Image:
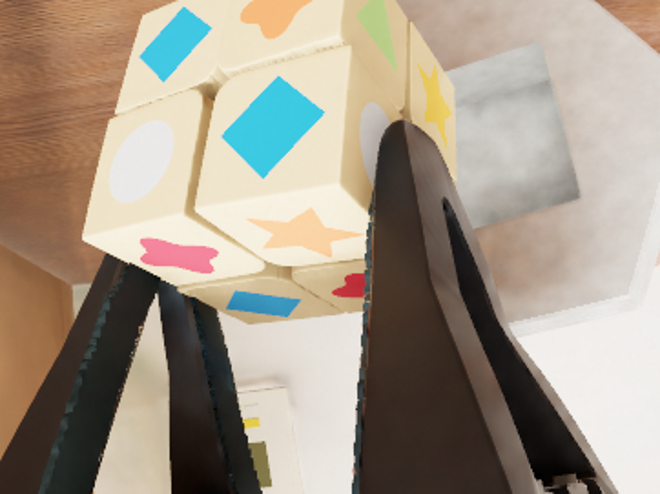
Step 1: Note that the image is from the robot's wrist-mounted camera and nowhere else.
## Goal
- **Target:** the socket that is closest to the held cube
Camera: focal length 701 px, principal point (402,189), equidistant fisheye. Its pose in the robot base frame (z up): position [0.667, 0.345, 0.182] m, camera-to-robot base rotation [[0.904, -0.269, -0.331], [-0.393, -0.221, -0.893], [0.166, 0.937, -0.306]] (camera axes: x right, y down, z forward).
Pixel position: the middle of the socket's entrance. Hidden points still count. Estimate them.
(480,140)
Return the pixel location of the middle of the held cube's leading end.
(351,205)
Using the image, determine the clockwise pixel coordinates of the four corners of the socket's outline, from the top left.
(390,90), (540,40), (582,199), (417,243)
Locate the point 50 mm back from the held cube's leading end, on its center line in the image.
(210,80)
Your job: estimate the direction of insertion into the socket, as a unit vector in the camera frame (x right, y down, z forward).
[0.39, 0.22, 0.89]
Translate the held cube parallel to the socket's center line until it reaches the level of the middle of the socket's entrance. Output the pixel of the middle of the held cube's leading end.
(451,249)
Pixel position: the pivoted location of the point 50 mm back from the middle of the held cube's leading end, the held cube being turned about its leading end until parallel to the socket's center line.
(206,141)
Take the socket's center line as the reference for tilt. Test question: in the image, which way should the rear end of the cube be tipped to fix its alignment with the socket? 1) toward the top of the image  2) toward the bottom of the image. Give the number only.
2
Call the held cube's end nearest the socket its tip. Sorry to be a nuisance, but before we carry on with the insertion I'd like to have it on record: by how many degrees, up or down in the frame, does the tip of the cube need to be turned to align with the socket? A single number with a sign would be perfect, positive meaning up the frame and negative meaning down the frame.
+12.7°
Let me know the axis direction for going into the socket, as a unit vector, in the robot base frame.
[0.00, -1.00, 0.00]
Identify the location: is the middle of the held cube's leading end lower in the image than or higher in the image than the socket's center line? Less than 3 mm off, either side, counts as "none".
lower
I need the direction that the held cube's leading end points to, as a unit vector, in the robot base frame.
[-0.01, -0.98, 0.22]
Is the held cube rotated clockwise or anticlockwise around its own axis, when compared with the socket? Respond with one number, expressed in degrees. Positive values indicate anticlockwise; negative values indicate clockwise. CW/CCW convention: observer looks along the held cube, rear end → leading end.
-5.3
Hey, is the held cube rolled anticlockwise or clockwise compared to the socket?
clockwise
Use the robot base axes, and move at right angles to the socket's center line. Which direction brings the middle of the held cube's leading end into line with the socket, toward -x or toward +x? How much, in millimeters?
+x, 15.8 mm
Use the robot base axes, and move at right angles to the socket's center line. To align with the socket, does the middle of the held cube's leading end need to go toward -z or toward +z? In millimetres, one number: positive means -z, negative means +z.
+30.6
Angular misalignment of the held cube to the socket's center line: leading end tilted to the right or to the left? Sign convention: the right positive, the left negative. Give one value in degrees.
+1.5
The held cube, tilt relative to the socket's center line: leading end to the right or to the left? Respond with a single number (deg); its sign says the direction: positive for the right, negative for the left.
+1.5
